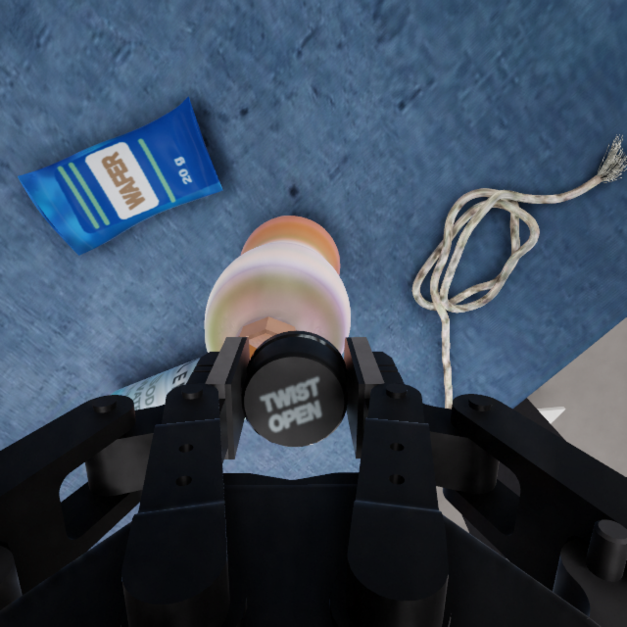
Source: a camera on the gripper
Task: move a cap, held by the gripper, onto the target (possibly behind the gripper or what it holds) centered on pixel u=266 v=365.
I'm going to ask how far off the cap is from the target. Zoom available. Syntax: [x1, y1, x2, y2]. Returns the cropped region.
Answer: [140, 210, 400, 470]
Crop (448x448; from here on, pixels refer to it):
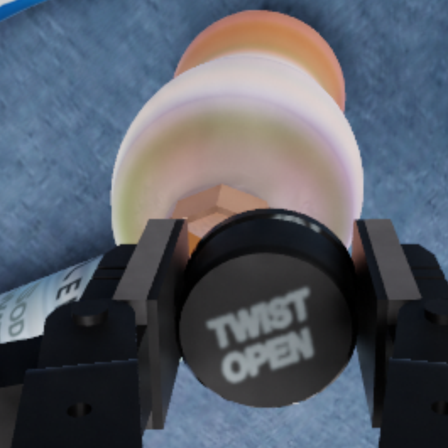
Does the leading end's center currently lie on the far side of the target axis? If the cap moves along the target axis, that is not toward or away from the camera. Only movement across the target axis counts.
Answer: no
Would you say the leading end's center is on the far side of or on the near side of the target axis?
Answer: near side
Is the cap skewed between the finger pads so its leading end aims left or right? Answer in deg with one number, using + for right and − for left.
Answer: 0
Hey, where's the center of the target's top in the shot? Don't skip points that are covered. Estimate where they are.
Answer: (218, 267)
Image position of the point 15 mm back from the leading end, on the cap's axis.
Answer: (269, 327)
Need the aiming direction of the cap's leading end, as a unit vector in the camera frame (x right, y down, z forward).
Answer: [-0.02, -0.30, 0.95]
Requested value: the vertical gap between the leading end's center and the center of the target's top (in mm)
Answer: 16.2 mm
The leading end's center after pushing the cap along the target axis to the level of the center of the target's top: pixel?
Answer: (272, 254)
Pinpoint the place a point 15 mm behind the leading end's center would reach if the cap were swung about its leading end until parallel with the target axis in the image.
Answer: (268, 329)
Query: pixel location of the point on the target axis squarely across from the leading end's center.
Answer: (211, 303)
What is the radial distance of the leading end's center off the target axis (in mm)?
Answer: 11.5 mm
